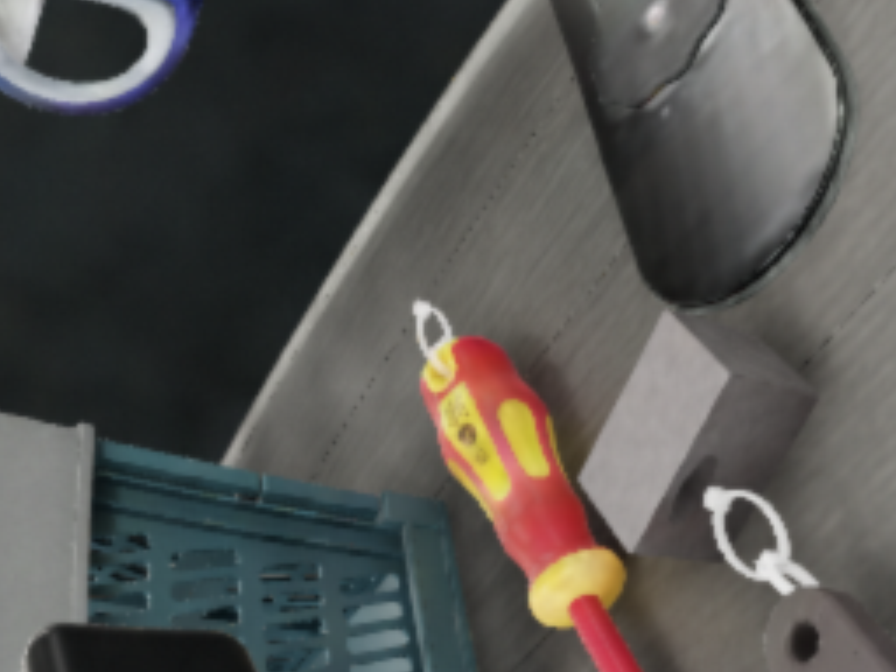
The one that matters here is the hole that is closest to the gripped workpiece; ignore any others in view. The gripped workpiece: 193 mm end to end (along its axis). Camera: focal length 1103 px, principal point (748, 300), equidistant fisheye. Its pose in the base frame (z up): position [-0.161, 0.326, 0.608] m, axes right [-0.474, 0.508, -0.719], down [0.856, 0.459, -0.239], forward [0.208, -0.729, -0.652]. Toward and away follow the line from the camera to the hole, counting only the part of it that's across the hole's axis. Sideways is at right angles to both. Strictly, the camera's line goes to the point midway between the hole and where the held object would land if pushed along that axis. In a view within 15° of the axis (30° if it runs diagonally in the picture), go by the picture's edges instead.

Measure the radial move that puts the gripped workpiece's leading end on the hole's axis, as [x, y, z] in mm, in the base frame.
[1.5, 0.0, 3.0]

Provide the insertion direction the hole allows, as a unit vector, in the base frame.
[0.00, -1.00, 0.00]

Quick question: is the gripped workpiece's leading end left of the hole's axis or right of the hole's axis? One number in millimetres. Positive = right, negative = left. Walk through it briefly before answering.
Leading end at (710, 489), hole at (693, 490)
Gap along the axis ≈ 1.3 mm
Pushed straight in, it lands at (707, 486)
Its miss has a component of 13.0 px right
Scale that way ≈ 4.63 px/mm
Offset = 13.0 / 4.63 = 2.8 mm
Final answer: 2.8

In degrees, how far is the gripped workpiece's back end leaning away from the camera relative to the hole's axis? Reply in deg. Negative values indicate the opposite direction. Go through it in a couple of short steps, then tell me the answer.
If it were straight, the gripped workpiece would be seen about 49° from end-on
It's seen about 48° from end-on
Its back end leans 49 - 48 = 1° towards the camera, so its leading end points away from the camera
Final answer: -1

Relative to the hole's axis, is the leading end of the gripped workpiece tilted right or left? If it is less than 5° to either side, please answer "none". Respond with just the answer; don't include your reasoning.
none

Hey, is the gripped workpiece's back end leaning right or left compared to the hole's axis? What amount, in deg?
right, 1°
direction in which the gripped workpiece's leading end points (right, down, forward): [-0.51, -0.44, 0.74]
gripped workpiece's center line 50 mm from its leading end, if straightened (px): (840, 642)
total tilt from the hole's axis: 1°
